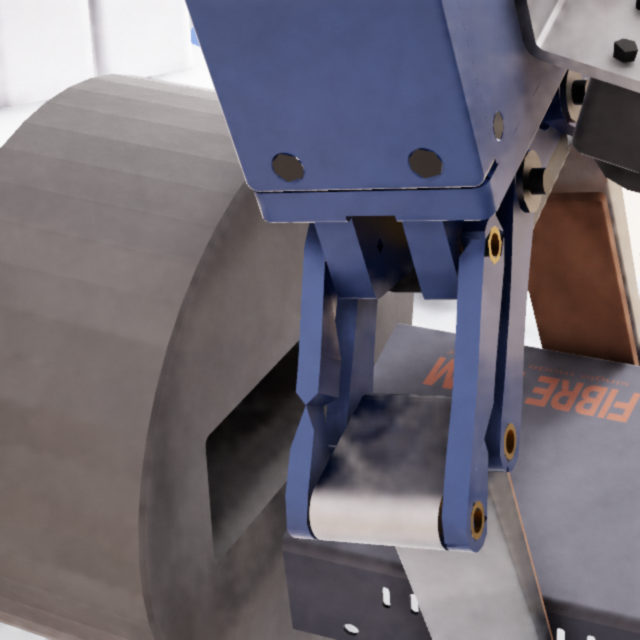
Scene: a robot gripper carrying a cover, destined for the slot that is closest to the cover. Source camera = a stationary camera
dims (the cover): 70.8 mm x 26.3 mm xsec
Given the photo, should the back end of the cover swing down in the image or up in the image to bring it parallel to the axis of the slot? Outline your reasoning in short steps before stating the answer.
Leading end at (348, 467)
50 mm back along its center line: (575, 515)
If it were straight, that would be at (569, 527)
The difference has a component of 13.1 px up in the image
At about 4.9 px/mm, that's 13.1 / 4.9 = 2.7 mm
Its back end leans asin(2.7 / 50) = 3° that way, so its leading end points down in the image
Answer: down

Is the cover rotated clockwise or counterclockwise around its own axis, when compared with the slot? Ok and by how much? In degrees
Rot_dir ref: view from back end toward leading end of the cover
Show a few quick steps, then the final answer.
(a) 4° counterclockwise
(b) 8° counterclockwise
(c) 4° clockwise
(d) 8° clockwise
Across its leading end, its midline runs from (287, 585) to (401, 364)
Matched to the slot, that would run from (285, 566) to (401, 382)
So it's rolled about 8° counterclockwise
Answer: b

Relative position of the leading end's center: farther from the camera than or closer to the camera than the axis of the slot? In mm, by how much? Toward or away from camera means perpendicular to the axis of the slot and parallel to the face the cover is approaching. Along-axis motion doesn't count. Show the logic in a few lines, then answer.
Leading end at (348, 467), slot at (298, 405)
Gap along the axis ≈ 9.9 mm
Pushed straight in, it lands at (307, 456)
Its miss has a component of 21.8 px farther from the camera
Scale that way ≈ 1.81 px/mm
Offset = 21.8 / 1.81 = 12.0 mm
Answer: farther, 12.0 mm

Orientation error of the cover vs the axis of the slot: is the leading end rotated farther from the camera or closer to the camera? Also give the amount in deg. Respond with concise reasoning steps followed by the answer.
Leading end at (348, 467)
50 mm back along its center line: (575, 515)
If it were straight, that would be at (569, 527)
The difference has a component of 4.0 px farther from the camera
At about 1.13 px/mm, that's 4.0 / 1.13 = 3.5 mm
Its back end leans asin(3.5 / 50) = 4° that way, so its leading end points closer to the camera
Answer: closer, 4°

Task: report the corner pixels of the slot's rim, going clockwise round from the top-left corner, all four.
(372, 262), (374, 377), (214, 566), (204, 439)

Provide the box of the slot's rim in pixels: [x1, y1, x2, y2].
[204, 262, 374, 566]

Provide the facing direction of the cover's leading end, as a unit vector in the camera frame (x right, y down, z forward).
[-0.93, -0.17, 0.33]

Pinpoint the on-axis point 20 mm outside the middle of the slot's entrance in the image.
(384, 427)

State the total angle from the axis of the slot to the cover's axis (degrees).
5°
